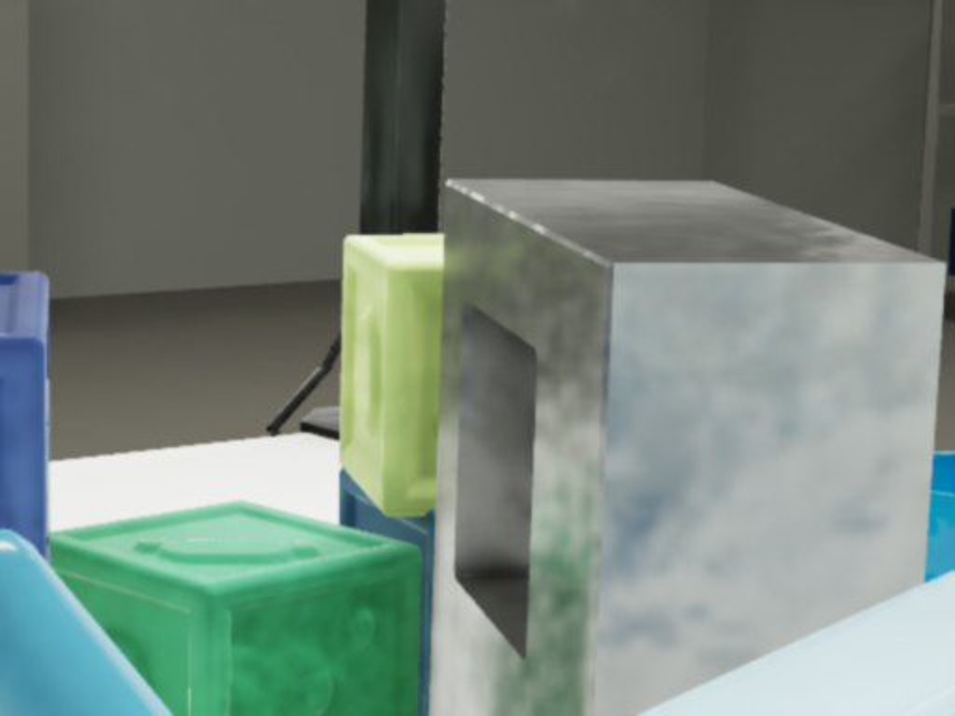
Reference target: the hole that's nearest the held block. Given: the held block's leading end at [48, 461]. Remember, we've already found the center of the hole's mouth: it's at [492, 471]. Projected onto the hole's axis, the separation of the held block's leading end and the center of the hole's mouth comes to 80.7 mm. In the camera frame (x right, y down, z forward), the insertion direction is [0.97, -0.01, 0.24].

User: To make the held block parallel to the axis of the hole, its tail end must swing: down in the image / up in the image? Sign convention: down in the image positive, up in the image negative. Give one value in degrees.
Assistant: 0.8
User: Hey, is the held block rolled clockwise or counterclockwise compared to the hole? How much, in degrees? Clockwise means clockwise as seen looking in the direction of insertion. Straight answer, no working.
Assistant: Clockwise, 3.0°
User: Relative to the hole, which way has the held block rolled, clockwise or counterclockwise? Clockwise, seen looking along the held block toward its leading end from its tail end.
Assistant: Clockwise
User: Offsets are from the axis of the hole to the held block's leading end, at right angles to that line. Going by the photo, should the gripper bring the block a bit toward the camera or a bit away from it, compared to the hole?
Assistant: A bit away from the camera, 22 mm.
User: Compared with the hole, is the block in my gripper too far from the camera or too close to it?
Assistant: It's too close to the camera.
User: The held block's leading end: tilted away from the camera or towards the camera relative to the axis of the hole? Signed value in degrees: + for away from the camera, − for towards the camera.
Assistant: -4.5
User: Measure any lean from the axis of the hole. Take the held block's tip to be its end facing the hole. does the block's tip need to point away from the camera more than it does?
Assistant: yes
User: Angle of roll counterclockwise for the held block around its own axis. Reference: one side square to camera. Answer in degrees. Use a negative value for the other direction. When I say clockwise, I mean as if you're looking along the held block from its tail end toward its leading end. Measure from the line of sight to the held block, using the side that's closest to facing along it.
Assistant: -15.8
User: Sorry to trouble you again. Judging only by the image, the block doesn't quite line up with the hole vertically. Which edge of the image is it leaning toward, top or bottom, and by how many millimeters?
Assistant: Top, 3 mm
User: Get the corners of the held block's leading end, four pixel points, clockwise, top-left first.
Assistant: [49, 270], [50, 563], [46, 671], [46, 340]
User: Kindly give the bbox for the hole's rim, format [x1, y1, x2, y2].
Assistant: [453, 298, 538, 662]
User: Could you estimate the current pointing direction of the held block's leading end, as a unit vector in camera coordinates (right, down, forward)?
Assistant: [0.99, 0.00, 0.16]
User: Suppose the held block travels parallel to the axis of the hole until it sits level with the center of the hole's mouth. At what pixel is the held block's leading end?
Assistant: [523, 452]
